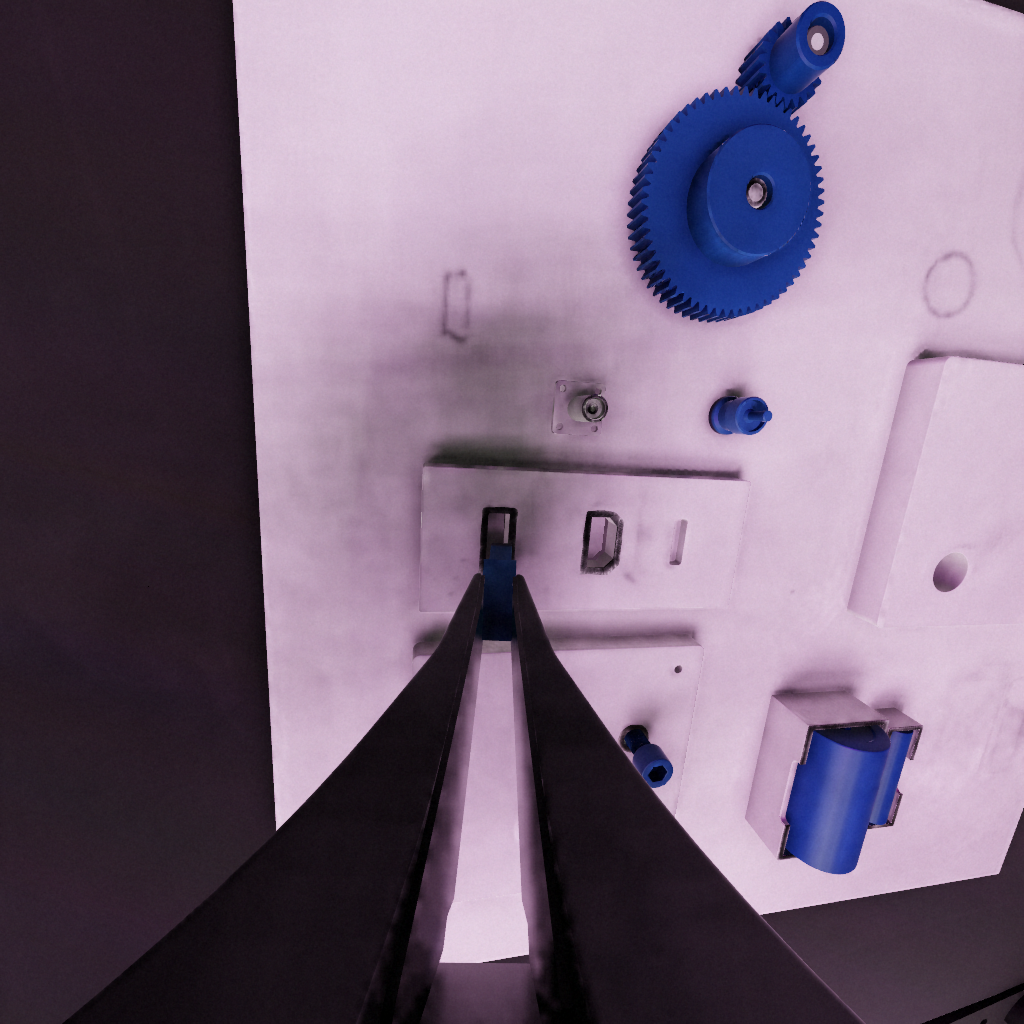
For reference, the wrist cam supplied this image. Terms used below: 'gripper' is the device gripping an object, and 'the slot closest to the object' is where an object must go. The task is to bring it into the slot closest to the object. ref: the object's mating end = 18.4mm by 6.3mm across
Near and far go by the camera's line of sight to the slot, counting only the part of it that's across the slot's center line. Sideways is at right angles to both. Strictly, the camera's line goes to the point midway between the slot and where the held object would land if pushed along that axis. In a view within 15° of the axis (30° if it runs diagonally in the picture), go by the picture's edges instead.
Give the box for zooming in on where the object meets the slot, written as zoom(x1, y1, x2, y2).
zoom(420, 490, 590, 660)
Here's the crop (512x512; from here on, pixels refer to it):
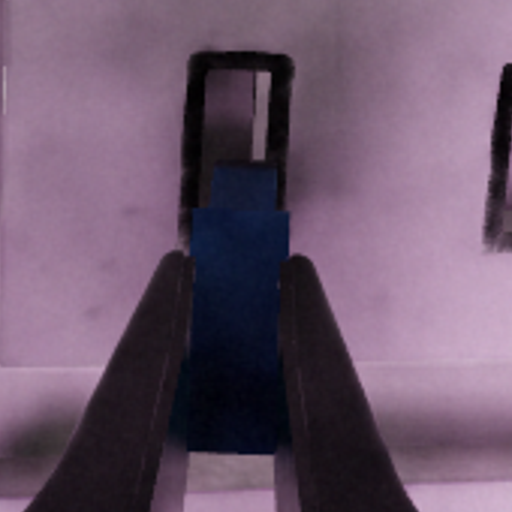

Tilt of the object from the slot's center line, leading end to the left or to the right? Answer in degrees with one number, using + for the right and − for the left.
16

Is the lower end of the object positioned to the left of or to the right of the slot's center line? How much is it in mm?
2.9 mm left

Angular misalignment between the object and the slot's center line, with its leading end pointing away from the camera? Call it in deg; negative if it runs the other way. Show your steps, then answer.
Leading end at (243, 235)
20 mm back along its center line: (235, 361)
If it were straight, that would be at (279, 311)
The difference has a component of 28.7 px further from the camera
At about 10.1 px/mm, that's 28.7 / 10.1 = 2.8 mm
Its back end leans asin(2.8 / 20) = 8° that way, so its leading end points nearer to the camera
Answer: -8

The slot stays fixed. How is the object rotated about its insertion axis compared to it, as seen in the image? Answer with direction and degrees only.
counterclockwise 3 degrees

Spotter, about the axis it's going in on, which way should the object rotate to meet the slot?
Clockwise

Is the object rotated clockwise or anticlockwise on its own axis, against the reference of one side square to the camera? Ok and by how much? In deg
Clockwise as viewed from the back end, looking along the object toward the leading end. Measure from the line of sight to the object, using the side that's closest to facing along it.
2° anticlockwise

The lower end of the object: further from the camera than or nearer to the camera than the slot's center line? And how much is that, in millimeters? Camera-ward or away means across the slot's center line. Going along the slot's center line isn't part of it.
5.0 mm further

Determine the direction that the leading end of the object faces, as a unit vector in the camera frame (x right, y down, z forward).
[0.02, -0.46, 0.89]

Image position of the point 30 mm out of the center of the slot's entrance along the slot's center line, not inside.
(285, 251)

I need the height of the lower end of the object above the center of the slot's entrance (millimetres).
9.8

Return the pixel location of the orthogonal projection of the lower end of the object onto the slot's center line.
(248, 182)

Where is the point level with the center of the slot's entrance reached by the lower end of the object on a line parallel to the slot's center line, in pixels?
(229, 205)
